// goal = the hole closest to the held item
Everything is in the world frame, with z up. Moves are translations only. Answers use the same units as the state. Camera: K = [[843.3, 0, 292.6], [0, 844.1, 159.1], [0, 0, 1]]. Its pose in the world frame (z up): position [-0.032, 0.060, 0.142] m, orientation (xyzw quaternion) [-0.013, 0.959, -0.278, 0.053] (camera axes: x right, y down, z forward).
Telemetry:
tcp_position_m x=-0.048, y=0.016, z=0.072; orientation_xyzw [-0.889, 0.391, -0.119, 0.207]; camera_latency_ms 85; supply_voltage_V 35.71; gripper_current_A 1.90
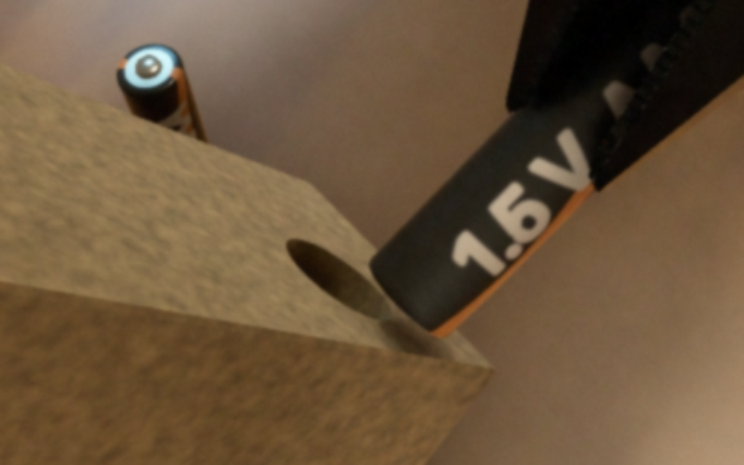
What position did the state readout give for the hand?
x=-0.048, y=0.016, z=0.072
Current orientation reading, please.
[-0.889, 0.391, -0.119, 0.207]
